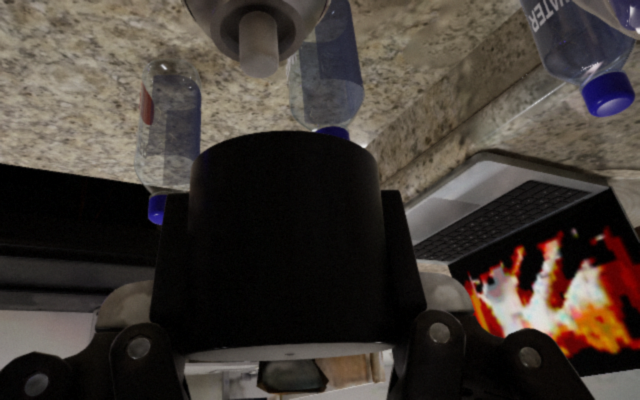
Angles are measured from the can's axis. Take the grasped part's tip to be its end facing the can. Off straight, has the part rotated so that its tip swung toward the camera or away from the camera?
Toward the camera
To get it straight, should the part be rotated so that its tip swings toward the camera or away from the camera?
Away from the camera
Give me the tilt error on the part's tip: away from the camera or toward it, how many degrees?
Toward the camera, 4°
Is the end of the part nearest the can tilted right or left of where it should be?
right
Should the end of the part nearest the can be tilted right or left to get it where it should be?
left
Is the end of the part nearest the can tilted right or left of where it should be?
right
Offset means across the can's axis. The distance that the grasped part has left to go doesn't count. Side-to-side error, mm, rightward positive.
6 mm
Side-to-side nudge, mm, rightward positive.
-6 mm
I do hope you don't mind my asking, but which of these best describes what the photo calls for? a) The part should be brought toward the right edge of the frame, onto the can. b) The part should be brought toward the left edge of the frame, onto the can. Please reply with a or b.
b
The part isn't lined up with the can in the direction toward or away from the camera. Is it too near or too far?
Too far
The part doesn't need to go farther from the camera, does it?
No, it doesn't.
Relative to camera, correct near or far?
Near
